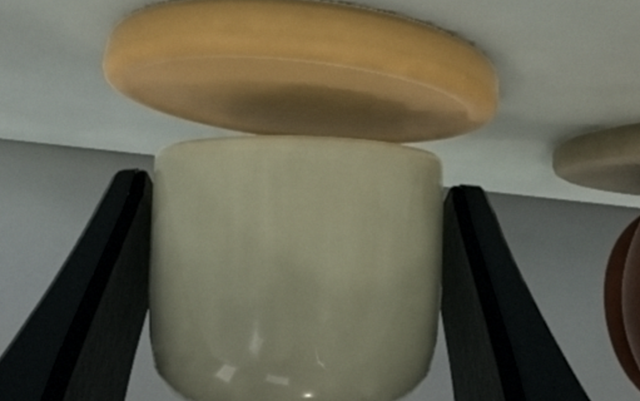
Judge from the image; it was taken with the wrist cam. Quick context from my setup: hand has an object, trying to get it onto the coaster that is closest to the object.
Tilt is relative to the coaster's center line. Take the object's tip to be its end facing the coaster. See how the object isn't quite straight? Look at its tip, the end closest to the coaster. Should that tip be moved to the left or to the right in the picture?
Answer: Right
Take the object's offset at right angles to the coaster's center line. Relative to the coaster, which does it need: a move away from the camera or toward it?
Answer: toward
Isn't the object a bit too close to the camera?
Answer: No
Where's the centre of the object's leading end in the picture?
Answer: (300, 158)
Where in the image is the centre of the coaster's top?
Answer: (300, 105)
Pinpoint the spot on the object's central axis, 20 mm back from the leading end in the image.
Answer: (296, 264)
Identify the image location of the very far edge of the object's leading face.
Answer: (298, 172)
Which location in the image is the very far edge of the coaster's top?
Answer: (298, 137)
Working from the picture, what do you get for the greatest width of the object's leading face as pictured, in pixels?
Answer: 286 px
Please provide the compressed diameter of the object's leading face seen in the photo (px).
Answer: 39 px
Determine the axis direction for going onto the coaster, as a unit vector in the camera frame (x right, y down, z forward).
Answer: [0.09, -0.95, 0.29]
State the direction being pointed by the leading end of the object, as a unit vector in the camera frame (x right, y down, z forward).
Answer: [0.03, -0.96, 0.29]
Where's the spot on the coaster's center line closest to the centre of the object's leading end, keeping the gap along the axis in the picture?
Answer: (295, 154)
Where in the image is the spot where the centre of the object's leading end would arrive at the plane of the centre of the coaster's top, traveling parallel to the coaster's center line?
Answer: (305, 111)
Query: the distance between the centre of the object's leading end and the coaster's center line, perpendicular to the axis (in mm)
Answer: 5.3 mm
